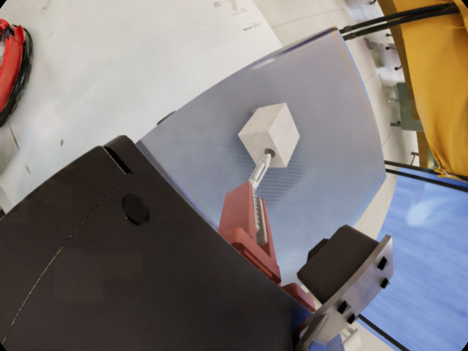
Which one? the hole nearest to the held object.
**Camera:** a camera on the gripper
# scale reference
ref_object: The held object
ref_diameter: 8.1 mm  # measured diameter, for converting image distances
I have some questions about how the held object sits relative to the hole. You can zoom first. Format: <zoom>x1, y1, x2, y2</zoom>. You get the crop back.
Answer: <zoom>230, 120, 330, 220</zoom>
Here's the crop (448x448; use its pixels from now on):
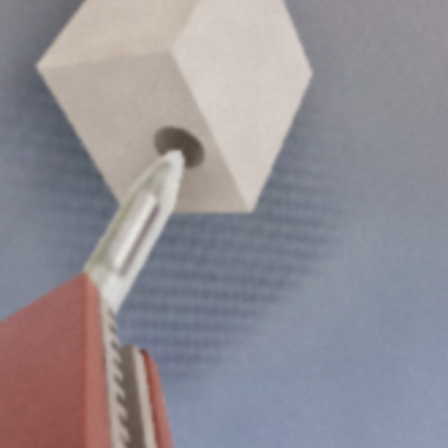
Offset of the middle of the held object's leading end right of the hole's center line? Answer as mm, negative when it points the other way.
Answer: 0
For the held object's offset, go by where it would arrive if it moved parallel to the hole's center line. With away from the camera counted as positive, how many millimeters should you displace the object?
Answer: 6 mm
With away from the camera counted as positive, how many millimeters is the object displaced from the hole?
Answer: -6 mm
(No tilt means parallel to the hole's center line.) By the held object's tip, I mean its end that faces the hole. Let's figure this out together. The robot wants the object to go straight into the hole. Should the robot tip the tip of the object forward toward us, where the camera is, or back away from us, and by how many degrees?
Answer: Forward toward us, 6 degrees.
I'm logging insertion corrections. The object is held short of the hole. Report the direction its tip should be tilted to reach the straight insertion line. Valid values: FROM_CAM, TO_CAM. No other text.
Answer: TO_CAM
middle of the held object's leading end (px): (178, 152)
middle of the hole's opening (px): (179, 147)
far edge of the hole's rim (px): (170, 163)
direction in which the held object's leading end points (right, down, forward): [0.46, -0.67, 0.58]
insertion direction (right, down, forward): [0.48, -0.73, 0.48]
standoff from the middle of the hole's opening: 6 mm
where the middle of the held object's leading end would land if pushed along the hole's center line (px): (189, 132)
